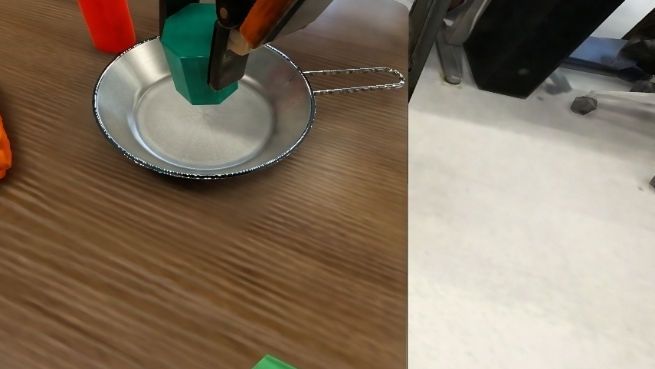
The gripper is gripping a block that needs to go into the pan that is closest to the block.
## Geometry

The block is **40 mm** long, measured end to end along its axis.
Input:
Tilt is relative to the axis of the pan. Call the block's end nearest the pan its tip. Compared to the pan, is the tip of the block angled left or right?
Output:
Right.

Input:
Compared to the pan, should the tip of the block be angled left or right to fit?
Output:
Left.

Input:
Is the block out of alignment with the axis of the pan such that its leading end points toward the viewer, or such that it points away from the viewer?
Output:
away

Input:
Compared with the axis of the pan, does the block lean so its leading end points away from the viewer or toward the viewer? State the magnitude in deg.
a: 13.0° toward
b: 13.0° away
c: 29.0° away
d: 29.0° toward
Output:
b
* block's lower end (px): [207, 79]
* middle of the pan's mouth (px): [205, 88]
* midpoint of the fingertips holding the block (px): [199, 61]
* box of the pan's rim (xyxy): [97, 32, 310, 173]
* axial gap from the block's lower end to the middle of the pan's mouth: 0.89 cm
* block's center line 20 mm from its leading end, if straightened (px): [208, 50]
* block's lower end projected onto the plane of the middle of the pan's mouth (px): [207, 90]
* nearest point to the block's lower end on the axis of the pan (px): [205, 77]
